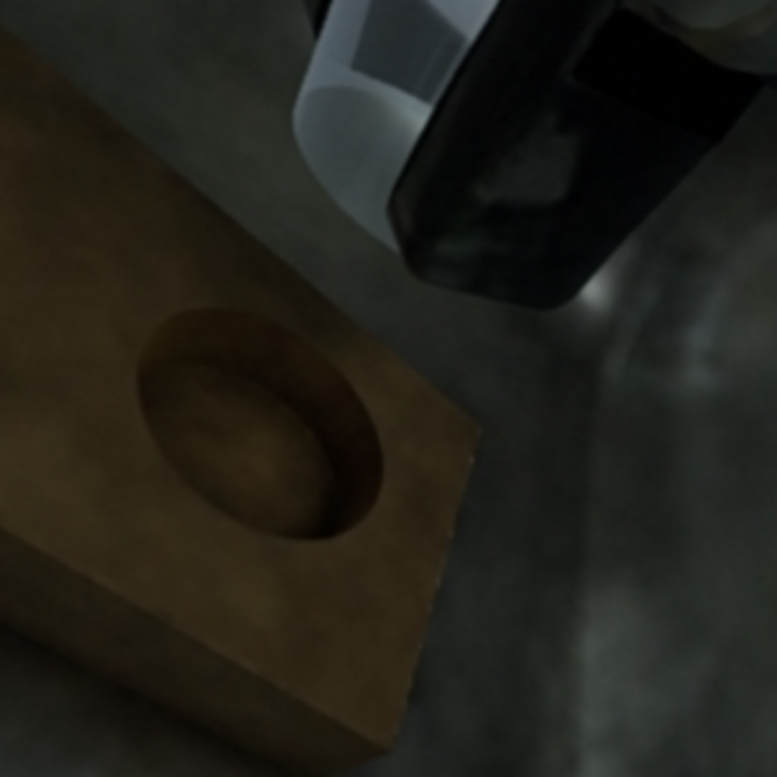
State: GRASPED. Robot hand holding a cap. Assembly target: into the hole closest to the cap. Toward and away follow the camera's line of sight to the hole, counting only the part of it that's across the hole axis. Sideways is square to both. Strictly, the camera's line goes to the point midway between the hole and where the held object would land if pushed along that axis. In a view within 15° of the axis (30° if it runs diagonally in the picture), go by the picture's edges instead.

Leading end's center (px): (419, 182)
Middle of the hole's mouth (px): (273, 419)
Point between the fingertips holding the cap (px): (415, 165)
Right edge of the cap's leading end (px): (524, 265)
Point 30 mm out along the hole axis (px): (435, 217)
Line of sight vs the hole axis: 47°
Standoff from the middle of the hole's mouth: 21.9 mm
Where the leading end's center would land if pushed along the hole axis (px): (319, 315)
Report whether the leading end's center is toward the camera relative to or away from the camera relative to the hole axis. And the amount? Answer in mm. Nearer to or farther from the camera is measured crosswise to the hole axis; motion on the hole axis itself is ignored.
Away, 21.4 mm
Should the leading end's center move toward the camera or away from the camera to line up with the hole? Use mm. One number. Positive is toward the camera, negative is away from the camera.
21.4
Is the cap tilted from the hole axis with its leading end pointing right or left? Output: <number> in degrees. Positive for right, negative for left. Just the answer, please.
8
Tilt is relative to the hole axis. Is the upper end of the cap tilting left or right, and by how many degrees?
Left, 8 degrees
